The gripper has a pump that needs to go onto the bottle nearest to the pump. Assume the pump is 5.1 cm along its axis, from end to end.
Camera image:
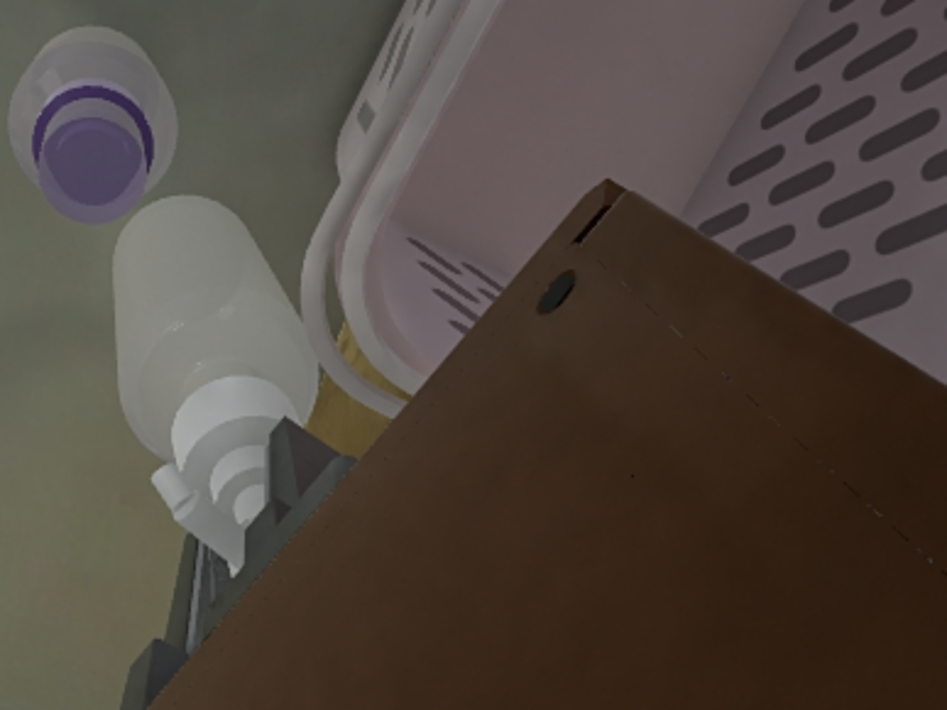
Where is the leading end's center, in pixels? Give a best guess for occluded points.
(234, 429)

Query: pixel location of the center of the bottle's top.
(226, 403)

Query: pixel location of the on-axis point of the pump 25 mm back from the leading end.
(255, 500)

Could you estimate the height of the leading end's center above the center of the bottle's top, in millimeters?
18.4 mm

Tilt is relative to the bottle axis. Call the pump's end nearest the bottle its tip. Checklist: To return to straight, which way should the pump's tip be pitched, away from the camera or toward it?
The tip should be pitched 7° away from the camera.

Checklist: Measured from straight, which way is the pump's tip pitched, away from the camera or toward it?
The tip is pitched 7° toward the camera.

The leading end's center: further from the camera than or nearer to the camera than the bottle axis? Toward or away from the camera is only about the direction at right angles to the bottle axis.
Nearer
